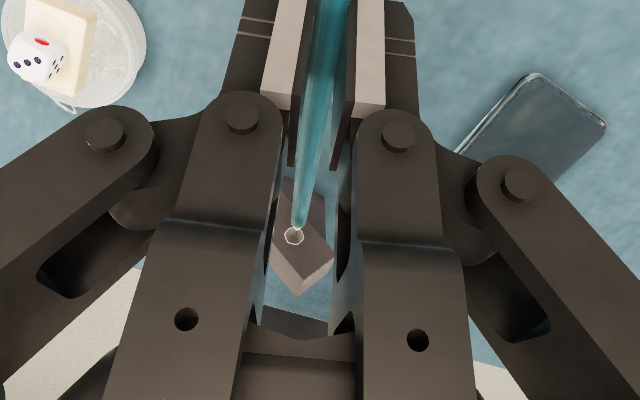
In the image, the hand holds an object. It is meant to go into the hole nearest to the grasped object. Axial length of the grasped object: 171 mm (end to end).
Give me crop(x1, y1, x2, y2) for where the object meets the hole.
crop(250, 180, 350, 280)
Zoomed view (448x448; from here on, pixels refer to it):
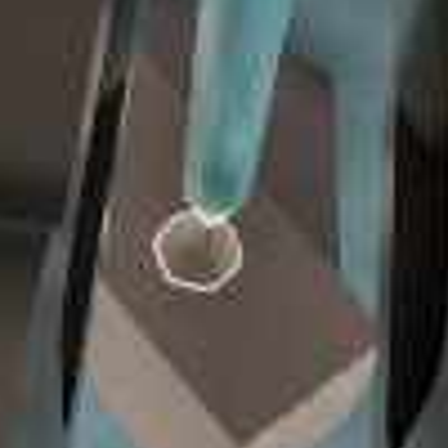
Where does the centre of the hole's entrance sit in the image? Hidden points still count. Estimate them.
(198, 250)
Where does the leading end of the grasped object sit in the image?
(209, 228)
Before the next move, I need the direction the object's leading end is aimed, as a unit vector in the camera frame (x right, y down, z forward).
[-0.10, 0.37, 0.92]
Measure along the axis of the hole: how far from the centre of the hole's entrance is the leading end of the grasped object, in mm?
6 mm
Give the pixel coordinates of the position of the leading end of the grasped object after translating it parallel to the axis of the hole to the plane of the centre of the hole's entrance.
(203, 250)
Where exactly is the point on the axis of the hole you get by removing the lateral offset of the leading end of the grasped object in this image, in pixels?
(204, 229)
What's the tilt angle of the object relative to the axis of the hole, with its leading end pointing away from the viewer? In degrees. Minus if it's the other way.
+9
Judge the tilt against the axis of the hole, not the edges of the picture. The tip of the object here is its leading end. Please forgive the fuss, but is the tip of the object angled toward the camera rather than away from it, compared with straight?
No
